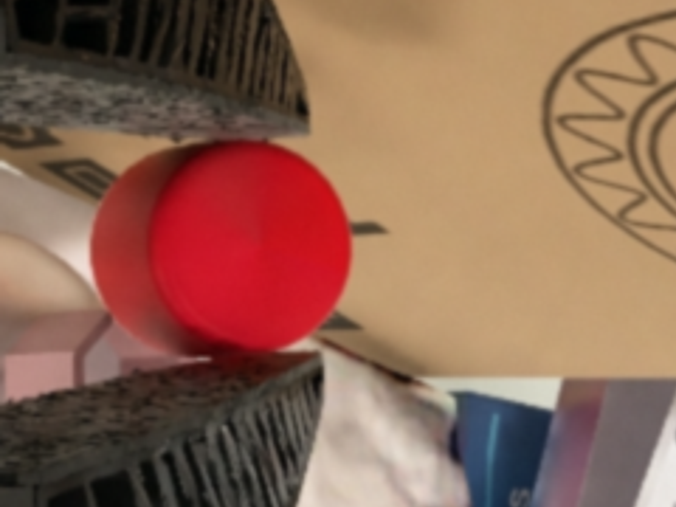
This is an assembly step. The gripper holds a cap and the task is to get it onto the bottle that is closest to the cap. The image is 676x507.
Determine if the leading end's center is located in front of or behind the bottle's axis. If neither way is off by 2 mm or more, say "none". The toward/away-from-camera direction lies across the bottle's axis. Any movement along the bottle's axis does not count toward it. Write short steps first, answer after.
Leading end at x=192, y=252, bottle at x=139, y=380
Gap along the axis ≈ 14.0 mm
Pushed straight on, it lands at x=105, y=258
Its miss has a component of 28.0 px toward the viewer
Scale that way ≈ 7.21 px/mm
Offset = 28.0 / 7.21 = 3.9 mm
Answer: In front
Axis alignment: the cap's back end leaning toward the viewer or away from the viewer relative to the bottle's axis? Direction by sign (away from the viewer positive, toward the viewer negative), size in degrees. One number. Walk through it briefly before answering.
If it were straight, the cap would be seen about 42° from end-on
It's seen about 26° from end-on
Its back end leans 42 - 26 = 16° toward the viewer, so its leading end points away from the viewer
Answer: -16
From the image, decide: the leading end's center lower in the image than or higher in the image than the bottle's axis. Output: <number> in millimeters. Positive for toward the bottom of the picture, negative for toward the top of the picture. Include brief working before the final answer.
Leading end at x=192, y=252, bottle at x=139, y=380
Gap along the axis ≈ 14.0 mm
Pushed straight on, it lands at x=105, y=258
Its miss has a component of 123.5 px toward the top of the picture
Scale that way ≈ 8.5 px/mm
Offset = 123.5 / 8.5 = 14.5 mm
Answer: -14.5
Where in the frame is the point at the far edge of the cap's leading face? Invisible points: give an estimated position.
x=290, y=249
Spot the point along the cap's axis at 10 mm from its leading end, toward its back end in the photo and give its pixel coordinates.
x=235, y=248
